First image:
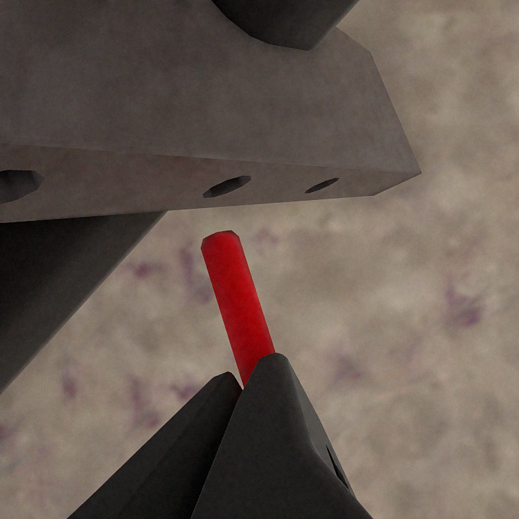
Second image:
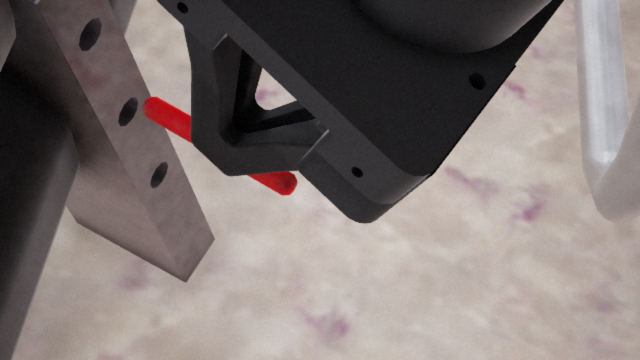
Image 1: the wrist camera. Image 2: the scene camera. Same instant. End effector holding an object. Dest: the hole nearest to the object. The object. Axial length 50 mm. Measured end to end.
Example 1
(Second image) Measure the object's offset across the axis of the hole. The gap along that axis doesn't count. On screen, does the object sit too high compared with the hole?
Yes
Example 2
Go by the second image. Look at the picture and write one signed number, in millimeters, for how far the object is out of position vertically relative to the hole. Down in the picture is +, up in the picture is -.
-4.2 mm
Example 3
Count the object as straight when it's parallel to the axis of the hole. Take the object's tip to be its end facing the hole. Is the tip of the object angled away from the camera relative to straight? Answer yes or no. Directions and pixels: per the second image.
yes
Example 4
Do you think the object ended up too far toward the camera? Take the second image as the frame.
Yes
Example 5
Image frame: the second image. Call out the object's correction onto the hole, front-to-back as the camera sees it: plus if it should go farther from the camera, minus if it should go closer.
+8.9 mm
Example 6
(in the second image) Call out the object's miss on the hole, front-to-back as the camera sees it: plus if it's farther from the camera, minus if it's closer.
-8.9 mm
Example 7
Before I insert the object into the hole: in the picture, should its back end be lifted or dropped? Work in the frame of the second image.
Lifted
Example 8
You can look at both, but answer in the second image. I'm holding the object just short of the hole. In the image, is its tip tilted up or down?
Up
